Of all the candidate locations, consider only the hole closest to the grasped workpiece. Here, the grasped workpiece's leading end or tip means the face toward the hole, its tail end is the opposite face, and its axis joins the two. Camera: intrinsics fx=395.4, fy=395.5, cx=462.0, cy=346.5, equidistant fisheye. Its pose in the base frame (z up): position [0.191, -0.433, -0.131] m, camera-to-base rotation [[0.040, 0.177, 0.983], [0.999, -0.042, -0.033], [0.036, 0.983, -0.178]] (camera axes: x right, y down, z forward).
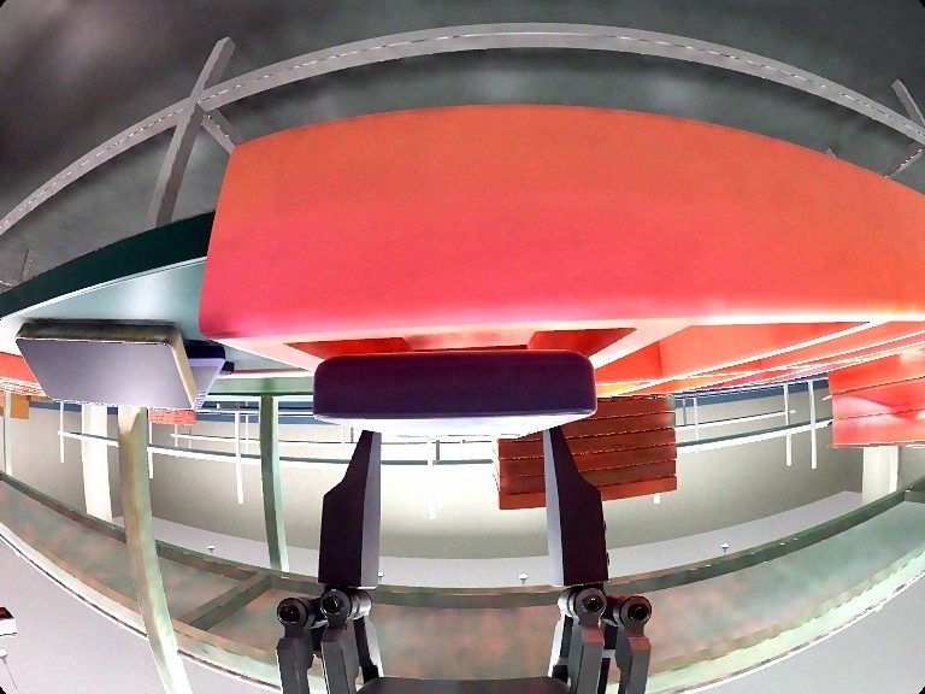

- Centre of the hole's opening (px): [468, 376]
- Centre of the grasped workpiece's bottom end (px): [461, 394]
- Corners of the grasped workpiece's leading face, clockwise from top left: [318, 349], [587, 343], [515, 410], [415, 412]
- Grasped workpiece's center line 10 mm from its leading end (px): [462, 423]
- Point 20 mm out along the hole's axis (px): [471, 434]
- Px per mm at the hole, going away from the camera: 0.3
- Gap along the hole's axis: 6.2 mm
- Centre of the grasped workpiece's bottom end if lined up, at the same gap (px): [469, 394]
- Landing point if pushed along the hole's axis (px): [460, 376]
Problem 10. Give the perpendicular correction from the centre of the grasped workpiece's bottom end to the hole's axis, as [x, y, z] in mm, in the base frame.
[-0.6, 2.7, 0.0]
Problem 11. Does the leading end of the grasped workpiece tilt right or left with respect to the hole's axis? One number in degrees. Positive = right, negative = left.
1
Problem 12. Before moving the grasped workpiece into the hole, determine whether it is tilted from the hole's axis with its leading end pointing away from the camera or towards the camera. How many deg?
4° away
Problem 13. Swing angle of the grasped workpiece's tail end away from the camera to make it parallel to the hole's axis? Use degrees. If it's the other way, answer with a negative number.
4
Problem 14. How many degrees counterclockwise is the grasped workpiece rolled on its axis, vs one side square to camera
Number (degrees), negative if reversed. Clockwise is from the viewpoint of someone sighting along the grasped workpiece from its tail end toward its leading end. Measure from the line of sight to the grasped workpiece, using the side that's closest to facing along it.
2
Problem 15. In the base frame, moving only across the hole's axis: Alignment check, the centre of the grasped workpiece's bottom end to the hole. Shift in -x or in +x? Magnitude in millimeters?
Can't tell exactly from this view: somewhere between 13.0 mm -x and 3.0 mm +x. A closer look or another angle would help.
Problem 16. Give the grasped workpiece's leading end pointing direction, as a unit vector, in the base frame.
[0.08, 0.01, -1.00]
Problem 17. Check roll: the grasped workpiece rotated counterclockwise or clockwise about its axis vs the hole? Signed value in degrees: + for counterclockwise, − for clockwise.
-1
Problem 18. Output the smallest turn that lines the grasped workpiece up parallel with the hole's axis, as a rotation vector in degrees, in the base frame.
[-1, 5, 0]
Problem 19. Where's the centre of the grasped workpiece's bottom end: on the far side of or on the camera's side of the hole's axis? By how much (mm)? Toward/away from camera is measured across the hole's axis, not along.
Hard to tell from this view: probably between 6.0 mm to the camera's side and 11.0 mm to the far side. A closer look or another angle would help.
